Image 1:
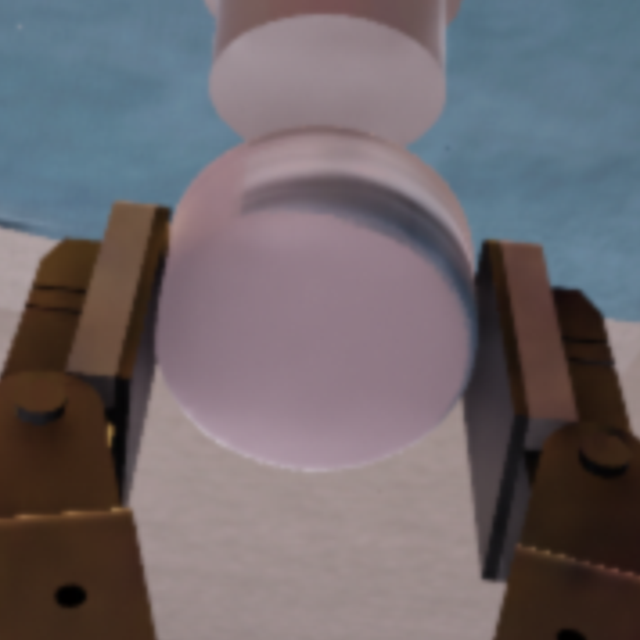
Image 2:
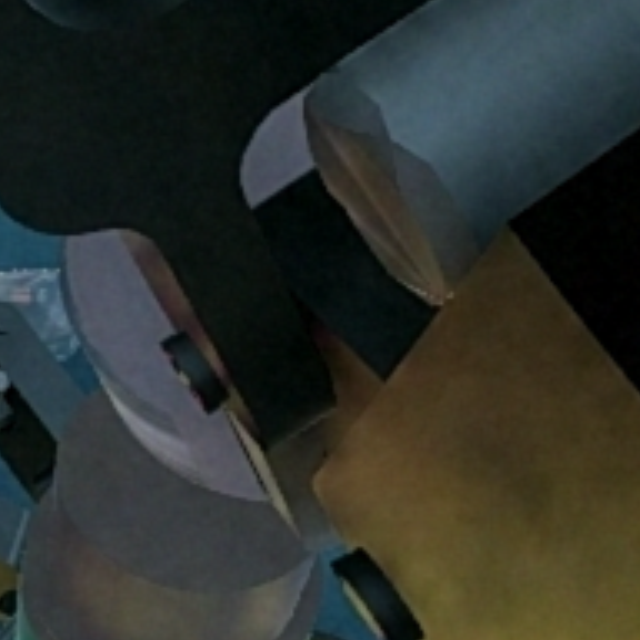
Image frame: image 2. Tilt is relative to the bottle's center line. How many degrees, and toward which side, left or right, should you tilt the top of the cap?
15.8 degrees, right
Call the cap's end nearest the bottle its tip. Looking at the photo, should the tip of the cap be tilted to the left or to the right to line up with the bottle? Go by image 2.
To the left.
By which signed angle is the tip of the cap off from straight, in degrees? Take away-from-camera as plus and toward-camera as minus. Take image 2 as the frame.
+18.5°
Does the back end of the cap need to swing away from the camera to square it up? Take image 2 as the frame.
Yes
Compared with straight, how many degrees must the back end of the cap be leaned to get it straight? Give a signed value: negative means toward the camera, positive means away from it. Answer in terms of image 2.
+18.5°
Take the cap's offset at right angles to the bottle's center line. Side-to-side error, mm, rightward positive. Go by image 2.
5.3 mm
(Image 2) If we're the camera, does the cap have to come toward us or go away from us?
toward us
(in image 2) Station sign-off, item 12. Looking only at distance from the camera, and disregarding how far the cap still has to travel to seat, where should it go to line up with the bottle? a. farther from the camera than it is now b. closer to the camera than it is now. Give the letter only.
b
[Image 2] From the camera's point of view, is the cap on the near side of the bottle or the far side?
The far side.
